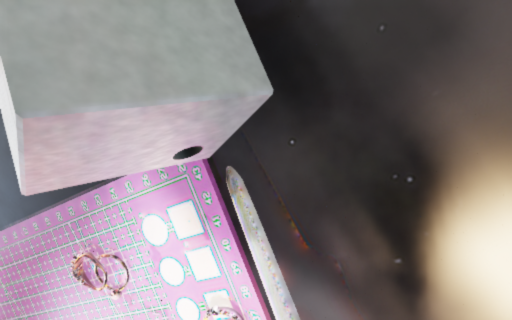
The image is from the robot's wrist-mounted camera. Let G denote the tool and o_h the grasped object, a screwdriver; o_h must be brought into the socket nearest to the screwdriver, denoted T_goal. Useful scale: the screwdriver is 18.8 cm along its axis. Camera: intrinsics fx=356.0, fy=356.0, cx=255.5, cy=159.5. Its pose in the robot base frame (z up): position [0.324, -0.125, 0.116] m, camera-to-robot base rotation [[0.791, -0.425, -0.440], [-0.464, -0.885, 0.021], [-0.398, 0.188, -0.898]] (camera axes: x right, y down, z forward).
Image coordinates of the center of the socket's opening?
[187, 153]
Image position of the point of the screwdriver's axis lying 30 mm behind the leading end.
[276, 294]
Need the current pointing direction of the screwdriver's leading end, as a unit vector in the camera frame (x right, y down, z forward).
[-0.35, -0.85, 0.39]
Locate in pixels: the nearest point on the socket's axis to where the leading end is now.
[197, 179]
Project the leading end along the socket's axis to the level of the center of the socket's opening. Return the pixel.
[218, 140]
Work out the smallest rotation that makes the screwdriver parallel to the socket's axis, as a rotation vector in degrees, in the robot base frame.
[10, -1, -5]
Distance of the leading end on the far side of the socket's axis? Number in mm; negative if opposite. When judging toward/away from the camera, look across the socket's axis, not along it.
-1
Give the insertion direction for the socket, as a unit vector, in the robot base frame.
[0.00, 0.98, -0.21]
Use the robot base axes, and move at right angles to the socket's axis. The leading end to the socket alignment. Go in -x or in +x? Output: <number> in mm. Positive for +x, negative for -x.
-7
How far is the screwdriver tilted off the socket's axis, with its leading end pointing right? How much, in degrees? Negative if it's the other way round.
1
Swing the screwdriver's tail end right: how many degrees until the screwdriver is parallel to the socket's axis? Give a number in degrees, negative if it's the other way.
1
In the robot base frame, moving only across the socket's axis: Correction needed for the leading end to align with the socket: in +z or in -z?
+z
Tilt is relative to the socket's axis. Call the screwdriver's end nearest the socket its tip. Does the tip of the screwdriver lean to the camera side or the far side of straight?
It leans to the far side, by 11°.
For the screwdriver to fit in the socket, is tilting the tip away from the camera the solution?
No
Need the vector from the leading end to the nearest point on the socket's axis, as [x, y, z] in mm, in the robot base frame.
[-7.0, 0.8, 3.6]
